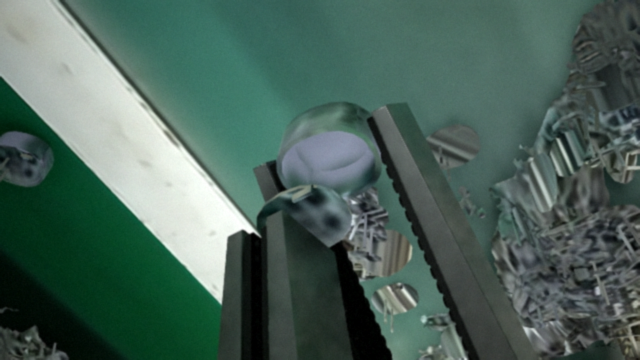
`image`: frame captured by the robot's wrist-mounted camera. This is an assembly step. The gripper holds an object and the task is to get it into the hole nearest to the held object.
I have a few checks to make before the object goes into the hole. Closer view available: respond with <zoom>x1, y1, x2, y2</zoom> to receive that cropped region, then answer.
<zoom>200, 60, 450, 310</zoom>
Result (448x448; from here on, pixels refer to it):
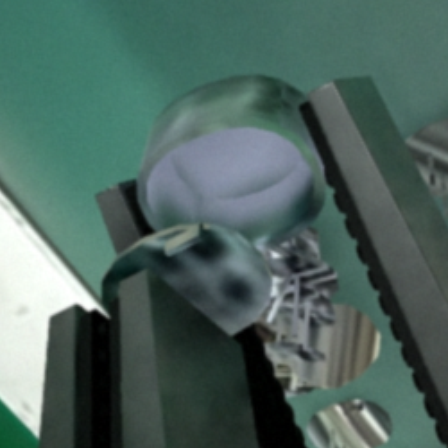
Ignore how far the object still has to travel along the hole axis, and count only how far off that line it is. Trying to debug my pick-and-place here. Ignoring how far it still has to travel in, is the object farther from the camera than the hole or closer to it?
Farther
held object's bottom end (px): (186, 286)
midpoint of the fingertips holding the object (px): (148, 350)
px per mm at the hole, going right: 7.0
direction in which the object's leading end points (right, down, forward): [0.07, -0.60, 0.79]
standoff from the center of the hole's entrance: 12.5 mm
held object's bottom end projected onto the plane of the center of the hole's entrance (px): (195, 231)
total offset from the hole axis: 8.8 mm
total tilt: 1.0°
